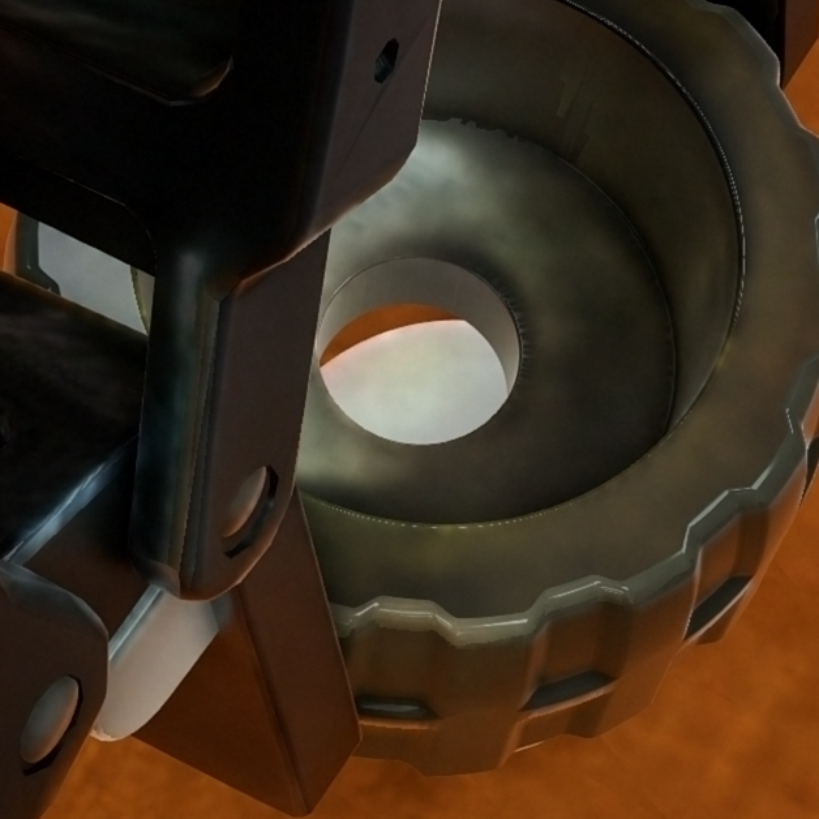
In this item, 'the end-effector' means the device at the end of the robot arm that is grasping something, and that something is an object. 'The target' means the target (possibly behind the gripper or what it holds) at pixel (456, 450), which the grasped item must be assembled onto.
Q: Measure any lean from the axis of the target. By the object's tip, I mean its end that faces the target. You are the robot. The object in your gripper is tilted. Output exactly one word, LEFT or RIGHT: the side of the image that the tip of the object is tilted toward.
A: LEFT
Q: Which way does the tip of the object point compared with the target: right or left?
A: Left
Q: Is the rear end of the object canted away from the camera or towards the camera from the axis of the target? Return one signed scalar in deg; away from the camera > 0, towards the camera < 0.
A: -4
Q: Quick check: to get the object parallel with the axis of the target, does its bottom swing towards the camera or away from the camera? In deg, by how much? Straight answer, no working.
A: Towards, 4°
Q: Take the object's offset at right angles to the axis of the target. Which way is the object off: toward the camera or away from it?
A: Away from the camera, 2.1 mm.
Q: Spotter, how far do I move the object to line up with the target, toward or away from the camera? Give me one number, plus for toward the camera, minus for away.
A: +2.1 mm
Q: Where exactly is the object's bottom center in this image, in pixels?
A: x=409, y=398
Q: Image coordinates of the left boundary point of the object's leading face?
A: x=12, y=397
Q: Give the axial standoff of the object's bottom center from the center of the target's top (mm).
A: 5.5 mm
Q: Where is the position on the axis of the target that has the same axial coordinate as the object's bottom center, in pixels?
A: x=455, y=420
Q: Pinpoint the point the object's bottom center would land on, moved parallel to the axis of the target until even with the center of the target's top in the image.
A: x=411, y=427
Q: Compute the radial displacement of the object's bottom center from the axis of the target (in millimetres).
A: 4.1 mm
